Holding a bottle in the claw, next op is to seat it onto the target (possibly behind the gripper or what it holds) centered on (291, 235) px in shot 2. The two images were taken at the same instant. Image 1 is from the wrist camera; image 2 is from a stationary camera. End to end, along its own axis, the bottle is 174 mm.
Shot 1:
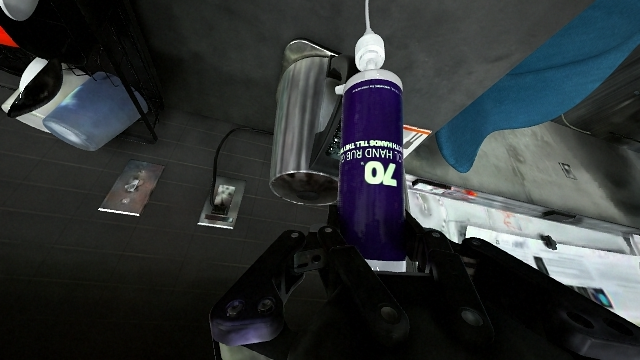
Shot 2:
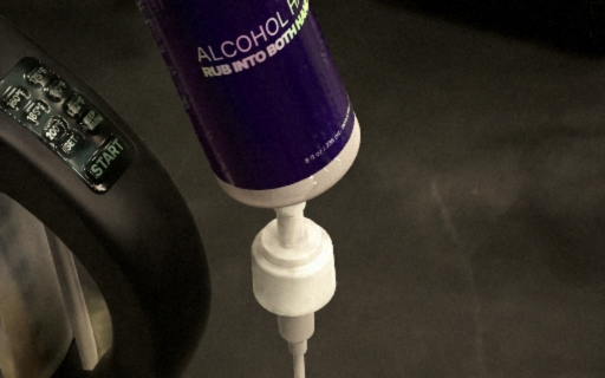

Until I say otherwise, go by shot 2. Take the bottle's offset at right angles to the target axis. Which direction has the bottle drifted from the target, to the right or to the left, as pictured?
It has drifted to the right.
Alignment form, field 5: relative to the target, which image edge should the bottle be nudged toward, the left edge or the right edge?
Left edge
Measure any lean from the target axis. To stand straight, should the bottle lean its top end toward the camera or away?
toward
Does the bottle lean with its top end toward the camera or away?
away
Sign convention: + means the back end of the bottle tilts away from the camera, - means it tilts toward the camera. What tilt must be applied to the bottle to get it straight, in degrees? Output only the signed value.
-2
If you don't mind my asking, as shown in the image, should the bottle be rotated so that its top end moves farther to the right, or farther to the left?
Its top end should move 15° farther to the right.
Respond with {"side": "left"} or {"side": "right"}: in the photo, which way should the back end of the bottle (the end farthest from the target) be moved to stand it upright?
{"side": "right"}
